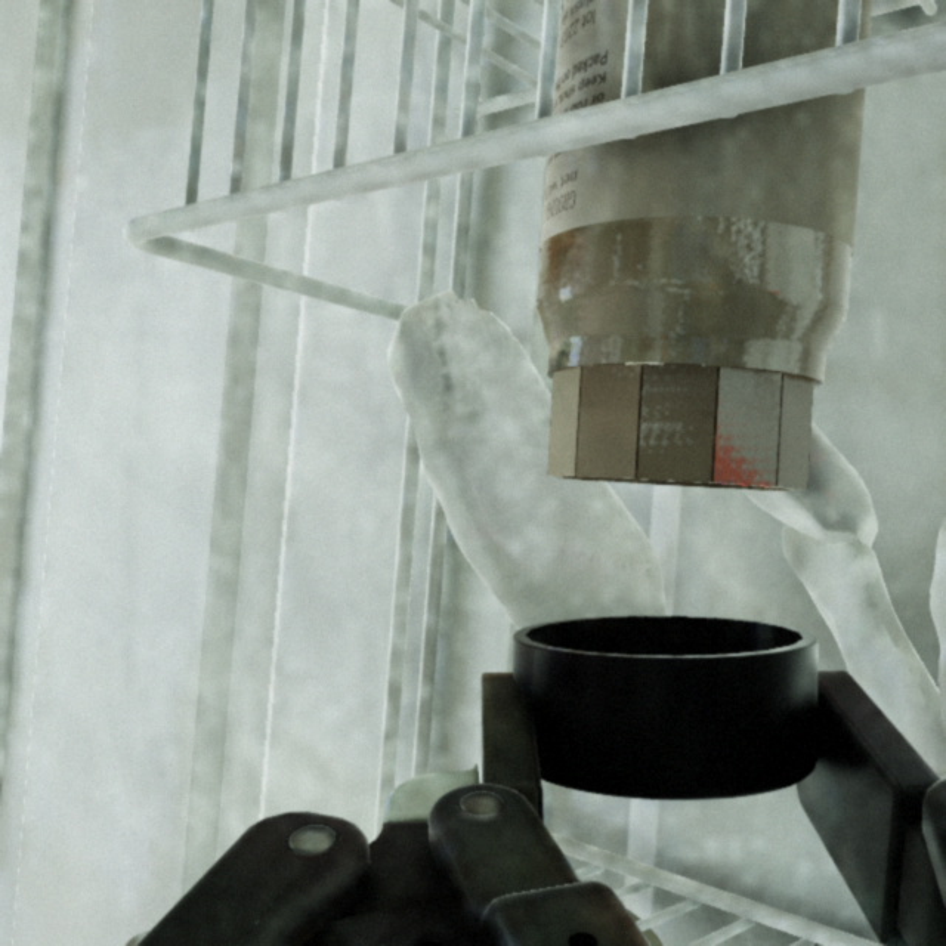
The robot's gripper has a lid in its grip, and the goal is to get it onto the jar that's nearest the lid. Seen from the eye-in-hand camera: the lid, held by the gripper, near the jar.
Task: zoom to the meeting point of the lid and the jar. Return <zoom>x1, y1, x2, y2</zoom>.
<zoom>496, 390, 946, 840</zoom>
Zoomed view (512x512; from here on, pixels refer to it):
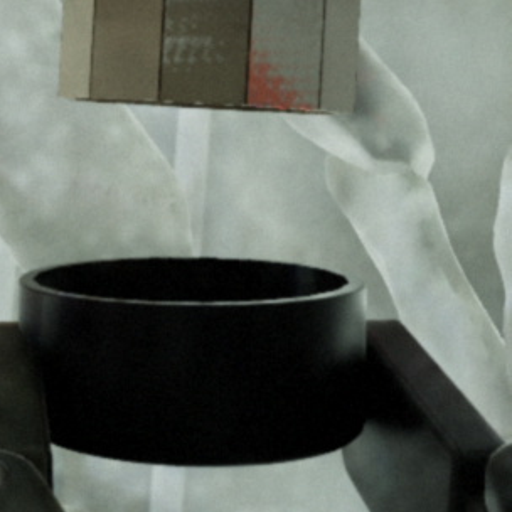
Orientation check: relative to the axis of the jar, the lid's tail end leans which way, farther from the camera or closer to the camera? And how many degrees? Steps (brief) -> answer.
If it were straight, the lid would be seen about 97° from end-on
It's seen about 98° from end-on
Its tail end leans 98 - 97 = 1° farther from the camera, so its leading end points closer to the camera
Final answer: 1 deg farther
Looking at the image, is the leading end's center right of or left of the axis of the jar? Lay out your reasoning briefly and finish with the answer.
Leading end at [187, 277], jar at [203, 107]
Gap along the axis ≈ 22.5 mm
Pushed straight on, it lands at [198, 106]
Its miss has a component of 5.0 px left
Scale that way ≈ 7.64 px/mm
Offset = 5.0 / 7.64 = 0.7 mm
Final answer: Left
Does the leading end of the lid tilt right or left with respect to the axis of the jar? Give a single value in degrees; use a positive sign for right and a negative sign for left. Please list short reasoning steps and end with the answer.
Leading end at [187, 277]
10 mm back along its center line: [188, 353]
If it were straight, that would be at [182, 353]
The difference has a component of 6.1 px right
At about 7.74 px/mm, that's 6.1 / 7.74 = 0.8 mm
Its tail end leans asin(0.8 / 10) = 5° that way, so its leading end points left
Final answer: -5
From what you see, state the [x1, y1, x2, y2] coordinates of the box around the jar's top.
[60, 98, 352, 116]
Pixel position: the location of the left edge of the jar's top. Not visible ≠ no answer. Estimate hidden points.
[58, 98]
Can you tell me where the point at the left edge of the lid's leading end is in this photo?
[19, 275]
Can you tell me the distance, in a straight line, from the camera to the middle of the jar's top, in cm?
16.5 cm
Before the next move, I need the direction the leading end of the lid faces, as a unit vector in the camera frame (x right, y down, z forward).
[-0.02, -1.00, 0.01]
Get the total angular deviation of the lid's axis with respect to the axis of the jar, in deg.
5
